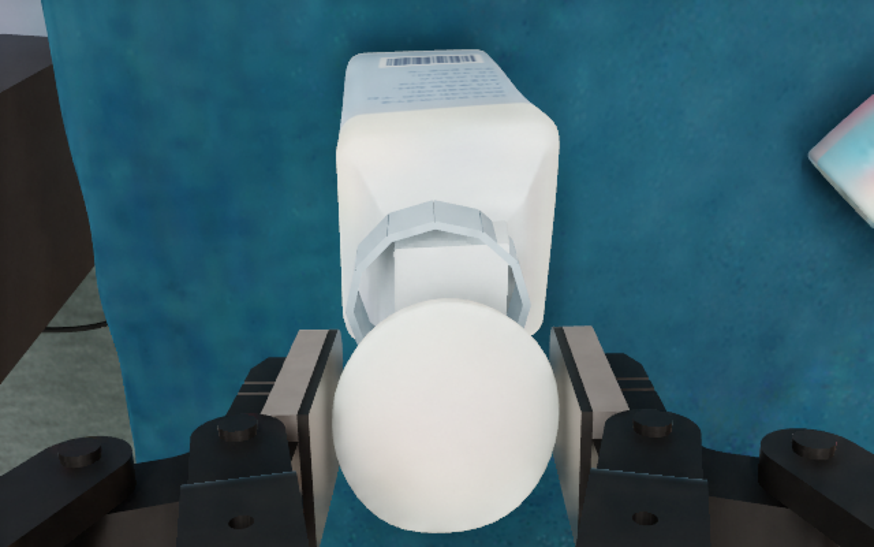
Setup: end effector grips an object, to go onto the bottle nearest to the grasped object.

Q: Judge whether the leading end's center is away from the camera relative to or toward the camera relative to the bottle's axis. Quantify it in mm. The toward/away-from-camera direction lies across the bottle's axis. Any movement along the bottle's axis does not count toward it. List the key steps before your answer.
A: Leading end at (444, 407), bottle at (439, 307)
Gap along the axis ≈ 10.8 mm
Pushed straight on, it lands at (443, 376)
Its miss has a component of 68.5 px away from the camera
Scale that way ≈ 5.04 px/mm
Offset = 68.5 / 5.04 = 13.6 mm
Answer: away, 13.6 mm

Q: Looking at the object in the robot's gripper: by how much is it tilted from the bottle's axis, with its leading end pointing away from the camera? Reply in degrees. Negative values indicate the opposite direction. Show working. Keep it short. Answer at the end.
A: If it were straight, the object would be seen about 31° from end-on
It's seen about 10° from end-on
Its tail end leans 31 - 10 = 21° toward the camera, so its leading end points away from the camera
Answer: 21

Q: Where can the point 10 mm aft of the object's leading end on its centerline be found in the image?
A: (445, 418)

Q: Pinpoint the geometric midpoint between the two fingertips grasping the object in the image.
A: (446, 393)

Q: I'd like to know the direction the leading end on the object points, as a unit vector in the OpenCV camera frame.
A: [0.00, -0.03, 1.00]

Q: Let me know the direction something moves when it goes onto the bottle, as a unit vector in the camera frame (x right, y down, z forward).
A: [-0.02, -0.40, 0.92]

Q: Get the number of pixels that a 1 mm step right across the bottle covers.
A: 5.8

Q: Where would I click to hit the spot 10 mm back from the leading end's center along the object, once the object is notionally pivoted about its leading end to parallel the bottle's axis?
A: (446, 440)
